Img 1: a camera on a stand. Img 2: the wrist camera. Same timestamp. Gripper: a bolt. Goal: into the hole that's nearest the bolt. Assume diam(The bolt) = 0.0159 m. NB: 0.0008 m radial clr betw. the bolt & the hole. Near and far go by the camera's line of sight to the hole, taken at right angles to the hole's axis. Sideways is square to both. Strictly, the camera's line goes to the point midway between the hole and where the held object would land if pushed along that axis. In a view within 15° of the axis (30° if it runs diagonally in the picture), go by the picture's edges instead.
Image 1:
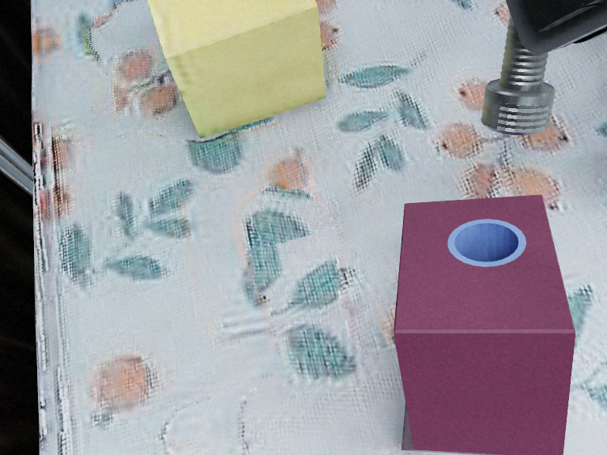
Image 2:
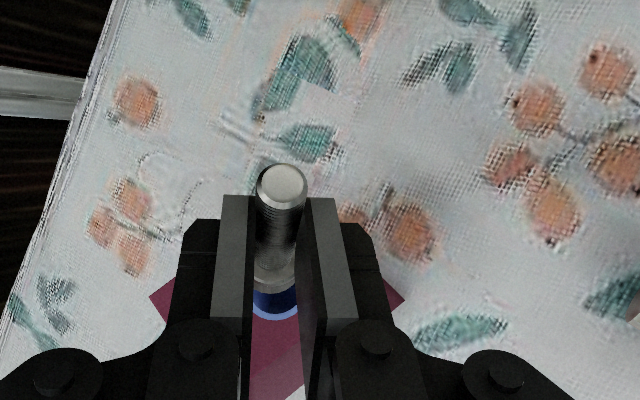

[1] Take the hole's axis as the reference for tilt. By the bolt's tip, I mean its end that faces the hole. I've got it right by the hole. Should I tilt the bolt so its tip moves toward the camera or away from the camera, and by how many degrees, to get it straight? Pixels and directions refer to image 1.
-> Tip away from the camera, 10.6°
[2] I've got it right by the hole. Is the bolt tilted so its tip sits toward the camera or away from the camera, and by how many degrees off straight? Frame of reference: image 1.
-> Tip toward the camera, 10.6°
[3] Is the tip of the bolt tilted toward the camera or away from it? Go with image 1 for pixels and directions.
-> toward
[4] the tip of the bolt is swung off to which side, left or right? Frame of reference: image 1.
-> left
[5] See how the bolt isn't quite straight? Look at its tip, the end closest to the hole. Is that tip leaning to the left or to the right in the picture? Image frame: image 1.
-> Left
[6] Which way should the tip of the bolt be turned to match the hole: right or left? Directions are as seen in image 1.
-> Right
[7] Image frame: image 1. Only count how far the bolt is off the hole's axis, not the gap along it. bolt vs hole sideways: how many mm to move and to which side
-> 7 mm, left
